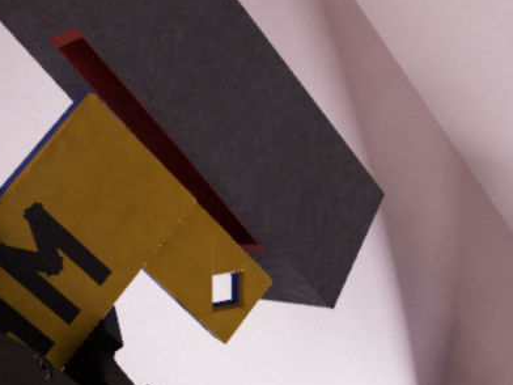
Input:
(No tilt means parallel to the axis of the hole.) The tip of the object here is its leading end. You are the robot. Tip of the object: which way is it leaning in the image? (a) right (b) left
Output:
a
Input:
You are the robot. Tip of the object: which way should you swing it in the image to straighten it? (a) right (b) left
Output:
b
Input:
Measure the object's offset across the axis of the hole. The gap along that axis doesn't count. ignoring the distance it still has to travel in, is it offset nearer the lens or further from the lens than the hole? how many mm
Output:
nearer the lens, 3.0 mm
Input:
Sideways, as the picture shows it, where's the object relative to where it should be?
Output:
Too far right
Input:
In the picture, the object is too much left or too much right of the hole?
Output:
Too much right
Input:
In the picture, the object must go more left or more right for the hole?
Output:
More left
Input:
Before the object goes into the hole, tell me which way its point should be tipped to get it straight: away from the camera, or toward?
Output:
Away
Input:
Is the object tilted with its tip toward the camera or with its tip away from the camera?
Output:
It's tilted 14.4° with its tip toward the camera.
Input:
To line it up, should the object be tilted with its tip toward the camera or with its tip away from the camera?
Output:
Tilt it 14.4° with its tip away from the camera.
